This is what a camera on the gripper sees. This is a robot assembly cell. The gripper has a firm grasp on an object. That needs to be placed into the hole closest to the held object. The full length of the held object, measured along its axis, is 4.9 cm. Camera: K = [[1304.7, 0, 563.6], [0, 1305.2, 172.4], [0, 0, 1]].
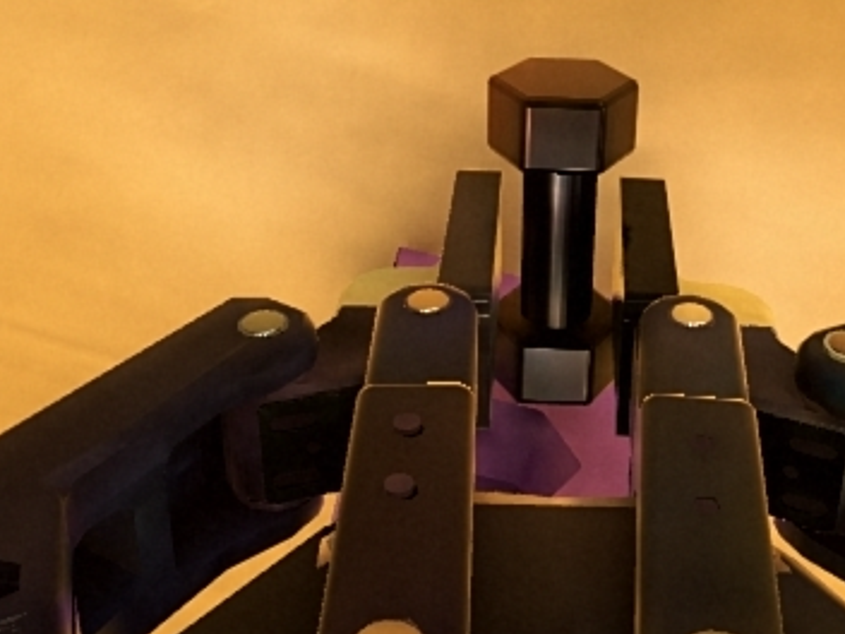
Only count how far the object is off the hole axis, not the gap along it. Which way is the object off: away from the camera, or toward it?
away

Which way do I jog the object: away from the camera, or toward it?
toward

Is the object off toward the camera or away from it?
away

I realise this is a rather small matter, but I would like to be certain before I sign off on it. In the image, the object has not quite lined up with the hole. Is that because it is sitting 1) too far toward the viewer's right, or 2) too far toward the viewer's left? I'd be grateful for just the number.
1

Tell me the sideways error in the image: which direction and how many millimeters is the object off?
Right, 5 mm

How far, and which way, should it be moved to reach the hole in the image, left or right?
5 mm left

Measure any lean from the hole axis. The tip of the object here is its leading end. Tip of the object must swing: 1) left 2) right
1
